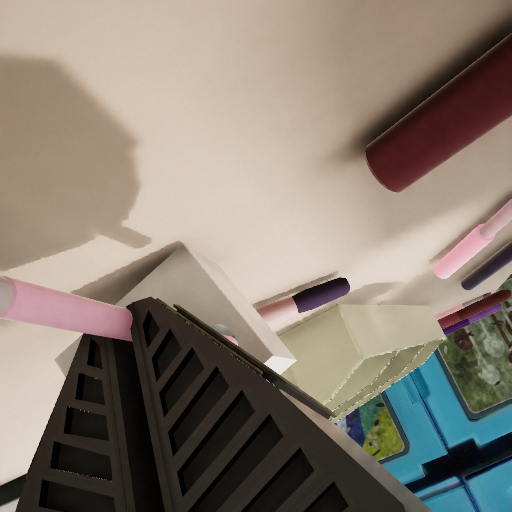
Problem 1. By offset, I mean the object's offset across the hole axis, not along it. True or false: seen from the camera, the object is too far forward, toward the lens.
True
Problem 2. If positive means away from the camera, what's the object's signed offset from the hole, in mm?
-5 mm
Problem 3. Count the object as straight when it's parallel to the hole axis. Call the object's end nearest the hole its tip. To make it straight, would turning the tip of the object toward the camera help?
No
